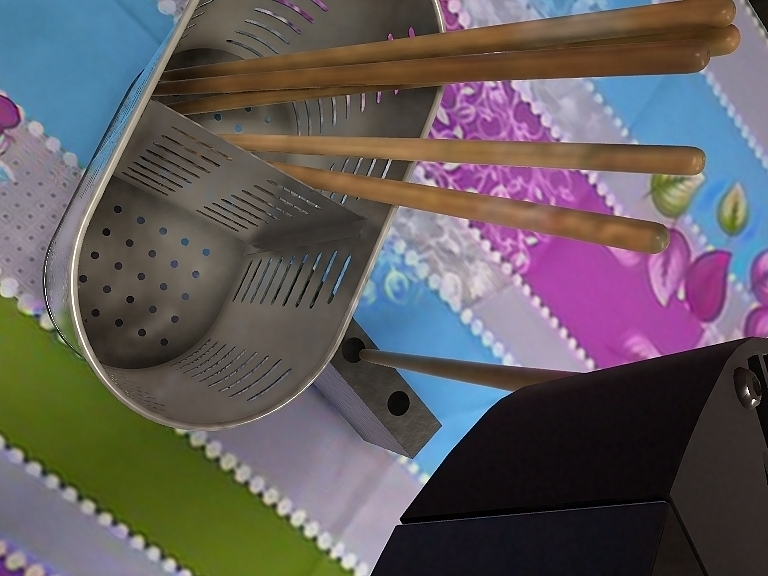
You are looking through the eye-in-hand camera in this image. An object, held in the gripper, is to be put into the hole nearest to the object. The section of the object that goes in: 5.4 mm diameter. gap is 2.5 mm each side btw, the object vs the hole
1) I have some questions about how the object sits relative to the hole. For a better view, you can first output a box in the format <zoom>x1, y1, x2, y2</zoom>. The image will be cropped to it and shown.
<zoom>300, 300, 400, 400</zoom>
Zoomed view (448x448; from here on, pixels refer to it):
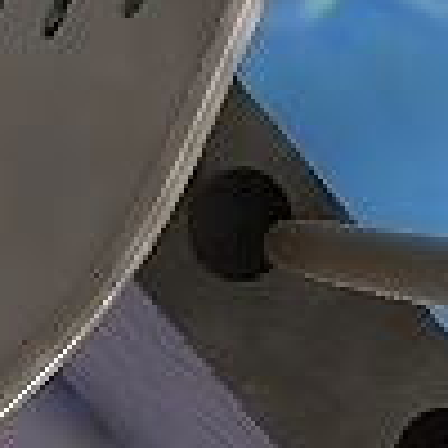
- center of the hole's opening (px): (240, 224)
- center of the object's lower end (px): (279, 243)
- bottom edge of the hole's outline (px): (231, 282)
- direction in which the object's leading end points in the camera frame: [-0.31, 0.04, 0.95]
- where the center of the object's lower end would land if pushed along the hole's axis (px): (268, 241)

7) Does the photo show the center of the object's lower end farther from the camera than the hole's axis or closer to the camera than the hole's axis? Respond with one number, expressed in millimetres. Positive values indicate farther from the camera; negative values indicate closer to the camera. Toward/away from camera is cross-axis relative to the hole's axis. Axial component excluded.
3.0

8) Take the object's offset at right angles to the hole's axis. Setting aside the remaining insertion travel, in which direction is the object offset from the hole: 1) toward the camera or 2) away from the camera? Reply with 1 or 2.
2

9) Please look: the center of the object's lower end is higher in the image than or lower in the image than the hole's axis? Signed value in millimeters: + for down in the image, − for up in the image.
1.2

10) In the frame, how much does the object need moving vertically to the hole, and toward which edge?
1.2 mm, toward the top edge

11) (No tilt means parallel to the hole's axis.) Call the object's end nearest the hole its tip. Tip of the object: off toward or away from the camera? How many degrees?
Away, 9°
